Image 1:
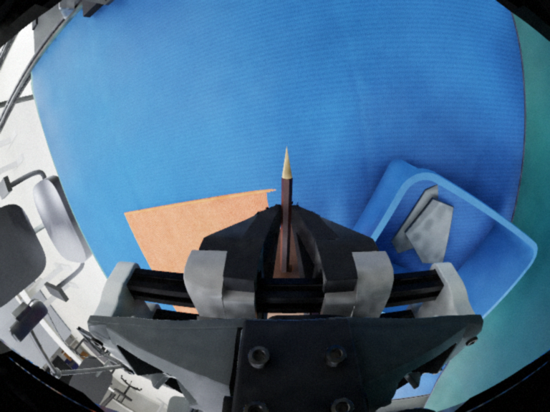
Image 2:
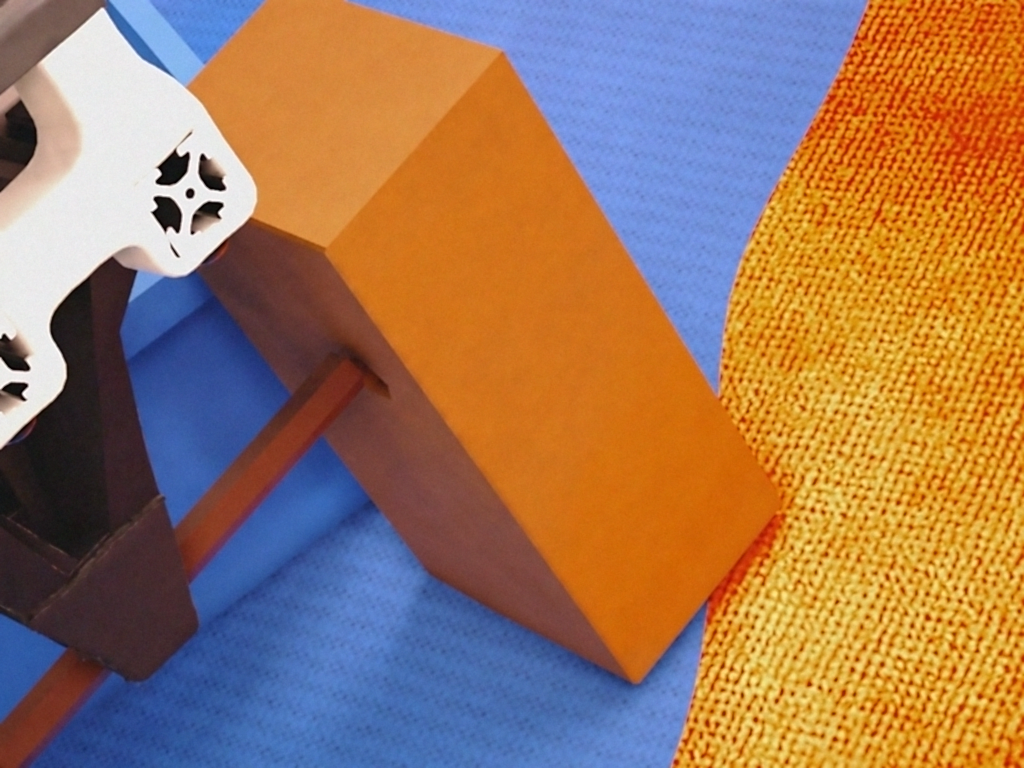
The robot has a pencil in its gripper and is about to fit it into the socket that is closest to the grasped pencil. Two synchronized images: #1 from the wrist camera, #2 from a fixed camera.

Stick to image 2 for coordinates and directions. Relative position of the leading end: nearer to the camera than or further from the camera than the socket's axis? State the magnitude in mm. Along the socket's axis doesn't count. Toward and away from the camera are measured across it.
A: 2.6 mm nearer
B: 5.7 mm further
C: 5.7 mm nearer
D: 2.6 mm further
C
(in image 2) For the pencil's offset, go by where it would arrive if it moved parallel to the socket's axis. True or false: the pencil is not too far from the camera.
True
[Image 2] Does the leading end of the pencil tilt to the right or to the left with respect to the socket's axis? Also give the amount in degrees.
0 degrees
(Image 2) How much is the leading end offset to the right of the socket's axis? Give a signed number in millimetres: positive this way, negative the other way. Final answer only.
-2.7
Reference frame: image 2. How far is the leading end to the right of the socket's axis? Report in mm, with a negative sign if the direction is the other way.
-2.7
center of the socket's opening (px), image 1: (288, 268)
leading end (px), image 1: (284, 270)
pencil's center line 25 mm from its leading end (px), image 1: (285, 244)
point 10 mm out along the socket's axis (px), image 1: (289, 258)
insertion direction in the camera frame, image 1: [-0.02, 0.90, 0.44]
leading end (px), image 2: (349, 367)
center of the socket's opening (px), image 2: (366, 375)
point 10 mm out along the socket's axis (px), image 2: (322, 425)
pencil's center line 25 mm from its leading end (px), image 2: (236, 493)
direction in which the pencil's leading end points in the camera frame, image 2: [0.62, -0.72, 0.31]
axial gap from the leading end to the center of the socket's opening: 2.3 mm
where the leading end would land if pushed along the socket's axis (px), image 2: (359, 355)
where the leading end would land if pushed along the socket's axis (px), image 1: (284, 272)
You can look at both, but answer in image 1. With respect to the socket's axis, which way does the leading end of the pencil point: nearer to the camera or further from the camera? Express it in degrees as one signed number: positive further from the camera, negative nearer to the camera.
1
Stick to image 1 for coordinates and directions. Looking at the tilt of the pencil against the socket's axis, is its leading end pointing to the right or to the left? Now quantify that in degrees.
right, 1 degree
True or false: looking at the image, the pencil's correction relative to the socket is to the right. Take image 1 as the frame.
True
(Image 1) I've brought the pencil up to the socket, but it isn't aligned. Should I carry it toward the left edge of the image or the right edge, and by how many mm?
The right edge, 3.1 mm
